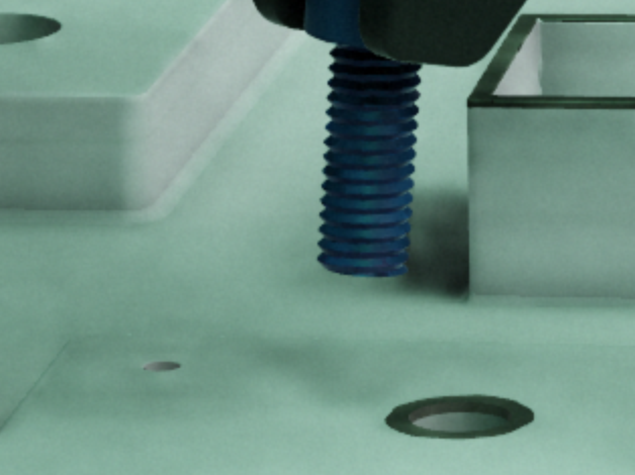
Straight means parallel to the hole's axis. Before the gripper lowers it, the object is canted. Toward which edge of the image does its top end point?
Right

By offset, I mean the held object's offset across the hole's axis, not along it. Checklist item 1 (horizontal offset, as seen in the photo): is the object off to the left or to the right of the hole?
Left

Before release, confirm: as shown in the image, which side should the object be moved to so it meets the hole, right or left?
Right

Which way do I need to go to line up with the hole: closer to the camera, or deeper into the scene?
Closer to the camera.

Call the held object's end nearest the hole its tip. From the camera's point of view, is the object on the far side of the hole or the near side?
The far side

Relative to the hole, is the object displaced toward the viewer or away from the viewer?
Away from the viewer

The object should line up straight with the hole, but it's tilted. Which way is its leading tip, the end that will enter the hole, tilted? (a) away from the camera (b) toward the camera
b
